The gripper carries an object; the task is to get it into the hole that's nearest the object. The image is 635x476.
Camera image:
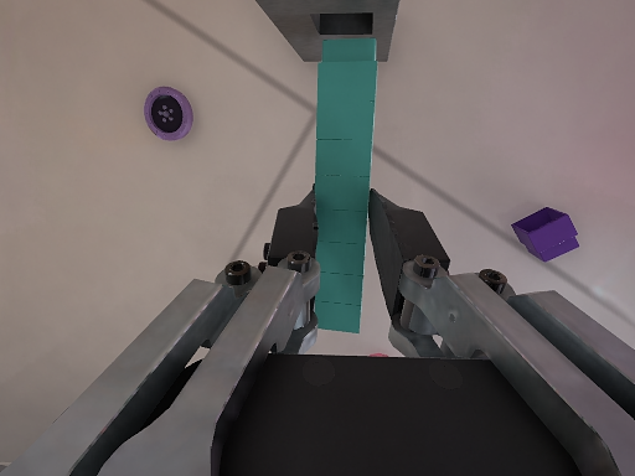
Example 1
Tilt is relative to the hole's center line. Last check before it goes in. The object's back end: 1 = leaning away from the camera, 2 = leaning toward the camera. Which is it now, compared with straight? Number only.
2
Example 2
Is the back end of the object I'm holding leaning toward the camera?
Yes.
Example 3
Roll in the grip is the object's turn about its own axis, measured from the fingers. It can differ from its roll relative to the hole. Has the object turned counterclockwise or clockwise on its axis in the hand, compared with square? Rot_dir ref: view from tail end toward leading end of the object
counterclockwise
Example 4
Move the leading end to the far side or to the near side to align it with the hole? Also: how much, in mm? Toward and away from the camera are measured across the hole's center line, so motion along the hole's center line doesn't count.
far side, 9 mm
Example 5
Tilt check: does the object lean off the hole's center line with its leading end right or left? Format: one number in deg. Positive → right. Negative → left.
-1
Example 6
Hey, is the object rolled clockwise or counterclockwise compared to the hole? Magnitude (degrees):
counterclockwise, 1 degree
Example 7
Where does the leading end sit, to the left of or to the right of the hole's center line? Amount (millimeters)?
right, 3 mm
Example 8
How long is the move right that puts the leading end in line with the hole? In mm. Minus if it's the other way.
-3
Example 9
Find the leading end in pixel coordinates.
(350, 47)
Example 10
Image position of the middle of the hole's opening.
(343, 24)
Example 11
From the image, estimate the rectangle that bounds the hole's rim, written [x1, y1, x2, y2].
[309, 12, 373, 35]
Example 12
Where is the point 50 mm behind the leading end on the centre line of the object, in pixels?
(344, 183)
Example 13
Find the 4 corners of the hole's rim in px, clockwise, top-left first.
(309, 13), (373, 12), (372, 34), (319, 35)
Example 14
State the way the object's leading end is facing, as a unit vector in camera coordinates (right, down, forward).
[0.03, -0.97, -0.24]
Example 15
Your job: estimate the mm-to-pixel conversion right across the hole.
2.6
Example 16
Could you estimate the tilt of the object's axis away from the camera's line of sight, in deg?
72 degrees
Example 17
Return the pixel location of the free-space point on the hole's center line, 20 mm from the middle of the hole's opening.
(340, 81)
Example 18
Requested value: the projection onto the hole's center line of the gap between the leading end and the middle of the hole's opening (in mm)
10 mm
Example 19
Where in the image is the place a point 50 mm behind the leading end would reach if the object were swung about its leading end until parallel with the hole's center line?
(342, 183)
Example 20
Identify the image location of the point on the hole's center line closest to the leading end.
(341, 54)
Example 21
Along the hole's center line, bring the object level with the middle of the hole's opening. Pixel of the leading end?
(352, 16)
